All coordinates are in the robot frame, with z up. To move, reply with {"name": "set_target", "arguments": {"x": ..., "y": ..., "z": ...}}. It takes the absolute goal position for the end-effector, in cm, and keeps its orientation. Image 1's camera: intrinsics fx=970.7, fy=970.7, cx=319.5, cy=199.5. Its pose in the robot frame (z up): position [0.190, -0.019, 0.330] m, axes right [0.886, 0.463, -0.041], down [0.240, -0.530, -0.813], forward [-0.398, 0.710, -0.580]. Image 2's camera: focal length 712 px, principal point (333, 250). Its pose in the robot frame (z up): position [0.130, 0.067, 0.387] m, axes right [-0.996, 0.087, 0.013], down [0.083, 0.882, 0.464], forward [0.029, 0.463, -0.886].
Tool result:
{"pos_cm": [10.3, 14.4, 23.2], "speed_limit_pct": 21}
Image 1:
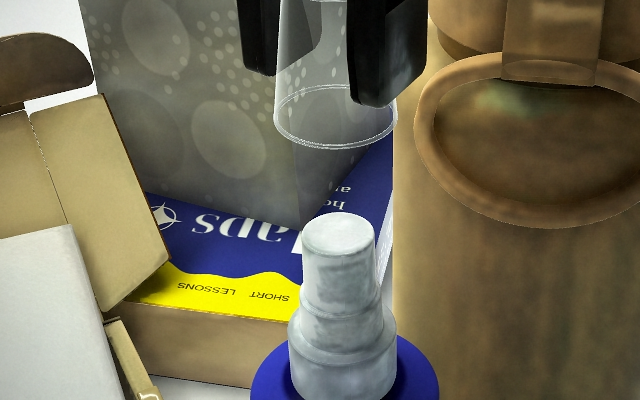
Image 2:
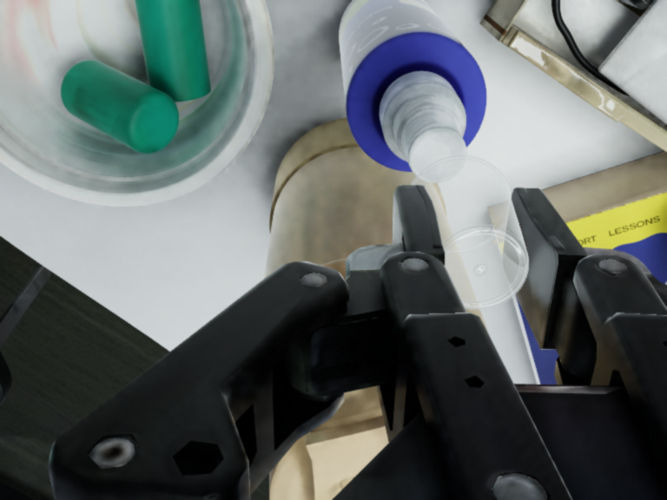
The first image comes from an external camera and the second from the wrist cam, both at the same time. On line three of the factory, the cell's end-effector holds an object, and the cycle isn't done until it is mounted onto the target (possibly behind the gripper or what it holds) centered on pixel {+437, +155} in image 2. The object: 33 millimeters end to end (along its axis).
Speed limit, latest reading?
21%
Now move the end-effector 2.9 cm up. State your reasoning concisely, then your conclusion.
Now at [10.3, 14.4, 23.2]
Move by [0.0, 0.0, 2.9]
x: 10.3 + 0.0 = 10.3
y: 14.4 + 0.0 = 14.4
z: 23.2 + 2.9 = 26.1
Answer: {"name": "set_target", "arguments": {"x": 10.3, "y": 14.4, "z": 26.1}}
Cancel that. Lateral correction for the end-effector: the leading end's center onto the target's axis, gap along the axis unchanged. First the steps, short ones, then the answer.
Now at [10.3, 14.4, 23.2]
Move by [0.1, -0.2, 0.0]
x: 10.3 + 0.1 = 10.4
y: 14.4 - 0.2 = 14.2
z: 23.2 + 0.0 = 23.2
Answer: {"name": "set_target", "arguments": {"x": 10.4, "y": 14.2, "z": 23.2}}
